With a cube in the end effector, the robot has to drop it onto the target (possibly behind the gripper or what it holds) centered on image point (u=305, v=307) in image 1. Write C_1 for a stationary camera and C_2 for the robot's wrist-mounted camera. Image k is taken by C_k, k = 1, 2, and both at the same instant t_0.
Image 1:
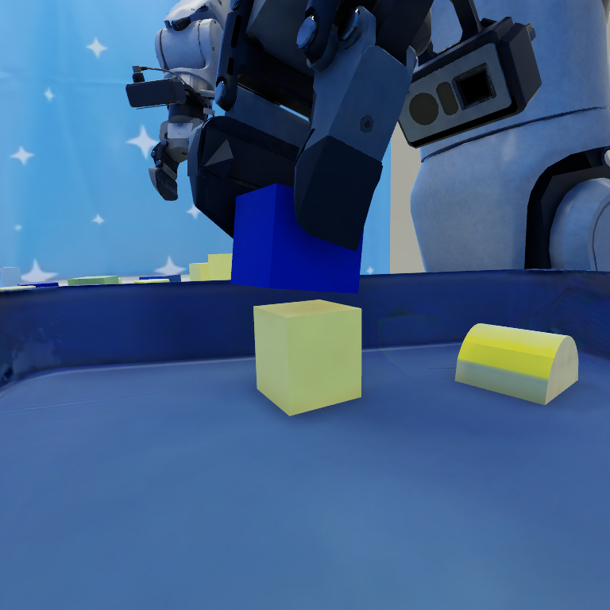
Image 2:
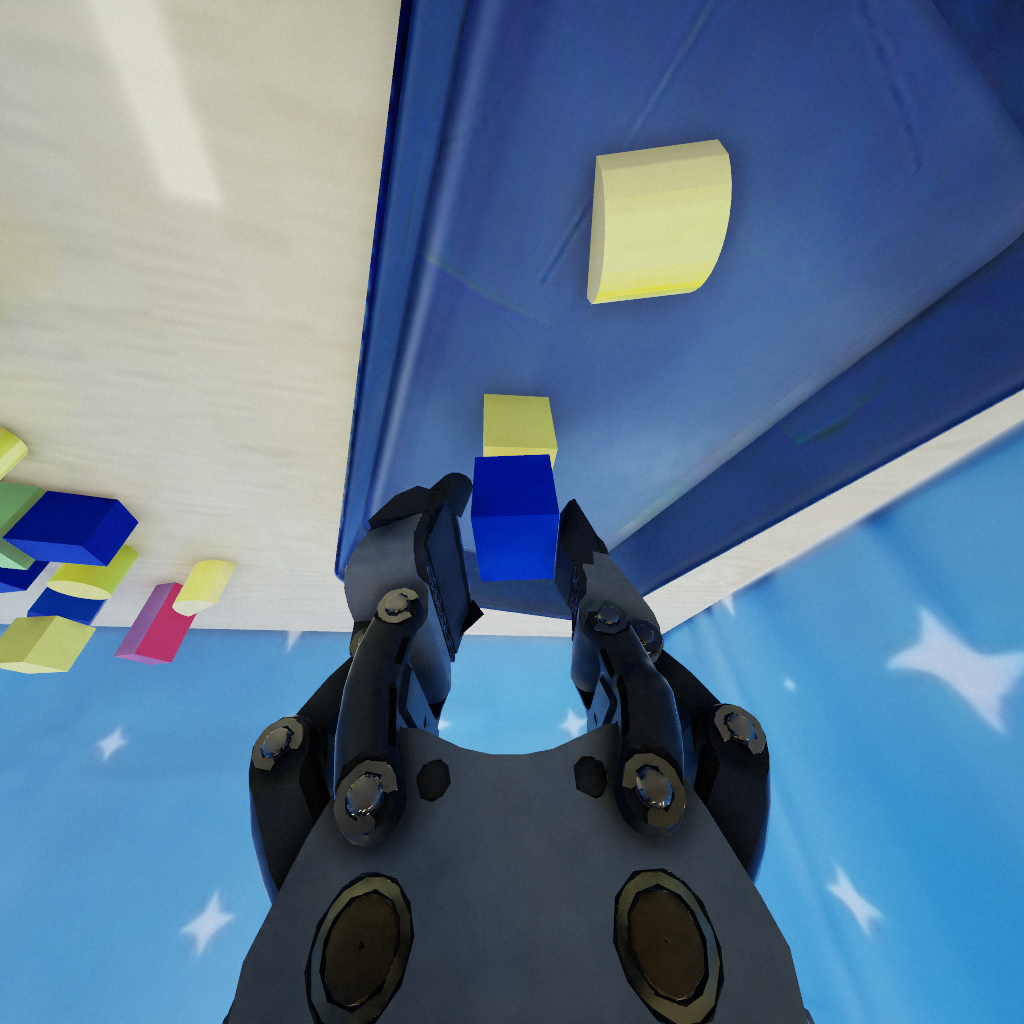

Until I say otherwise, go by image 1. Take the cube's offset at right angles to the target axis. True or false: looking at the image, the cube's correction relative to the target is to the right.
True
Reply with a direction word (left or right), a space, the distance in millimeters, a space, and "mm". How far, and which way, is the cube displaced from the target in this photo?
left 3.7 mm
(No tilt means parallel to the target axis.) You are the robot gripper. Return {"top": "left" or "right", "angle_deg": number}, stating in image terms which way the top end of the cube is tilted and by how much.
{"top": "right", "angle_deg": 6}
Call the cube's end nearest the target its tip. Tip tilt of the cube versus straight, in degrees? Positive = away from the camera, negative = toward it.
-5°
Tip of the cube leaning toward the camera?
Yes
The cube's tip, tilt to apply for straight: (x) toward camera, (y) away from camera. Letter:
y
